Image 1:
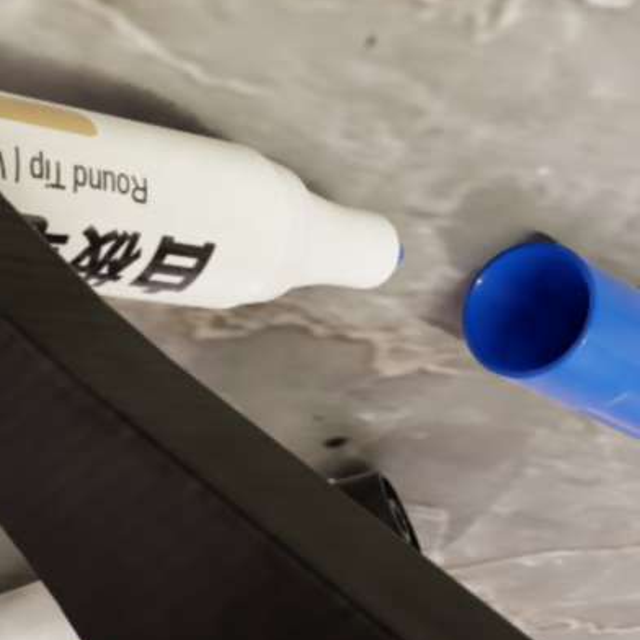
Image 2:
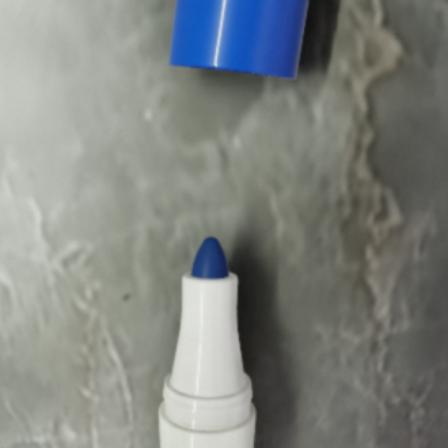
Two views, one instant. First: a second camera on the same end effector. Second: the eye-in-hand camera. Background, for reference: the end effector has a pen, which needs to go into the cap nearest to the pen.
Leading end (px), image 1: (400, 256)
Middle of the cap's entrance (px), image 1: (525, 308)
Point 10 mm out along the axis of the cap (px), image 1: (461, 275)
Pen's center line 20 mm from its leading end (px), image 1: (252, 231)
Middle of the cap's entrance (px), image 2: (232, 70)
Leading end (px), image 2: (211, 236)
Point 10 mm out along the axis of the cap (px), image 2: (222, 152)
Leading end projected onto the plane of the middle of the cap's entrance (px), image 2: (231, 70)
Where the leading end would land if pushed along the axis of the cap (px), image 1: (534, 324)
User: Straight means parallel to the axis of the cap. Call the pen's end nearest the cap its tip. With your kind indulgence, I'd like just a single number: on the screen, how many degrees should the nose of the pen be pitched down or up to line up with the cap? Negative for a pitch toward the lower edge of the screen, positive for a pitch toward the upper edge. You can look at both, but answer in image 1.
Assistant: -11°
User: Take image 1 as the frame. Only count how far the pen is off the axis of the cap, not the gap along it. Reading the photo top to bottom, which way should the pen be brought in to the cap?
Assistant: Toward the top
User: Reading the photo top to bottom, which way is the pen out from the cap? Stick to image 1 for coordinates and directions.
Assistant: Toward the bottom
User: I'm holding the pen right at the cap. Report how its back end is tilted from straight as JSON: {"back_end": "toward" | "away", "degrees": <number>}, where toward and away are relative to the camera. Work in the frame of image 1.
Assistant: {"back_end": "toward", "degrees": 8}
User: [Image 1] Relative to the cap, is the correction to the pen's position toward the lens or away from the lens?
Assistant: Away from the lens
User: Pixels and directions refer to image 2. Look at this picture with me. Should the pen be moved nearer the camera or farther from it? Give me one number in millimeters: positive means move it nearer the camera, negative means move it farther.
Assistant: -2 mm
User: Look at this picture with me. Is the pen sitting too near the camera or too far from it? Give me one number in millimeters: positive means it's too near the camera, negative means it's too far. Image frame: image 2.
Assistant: +2 mm
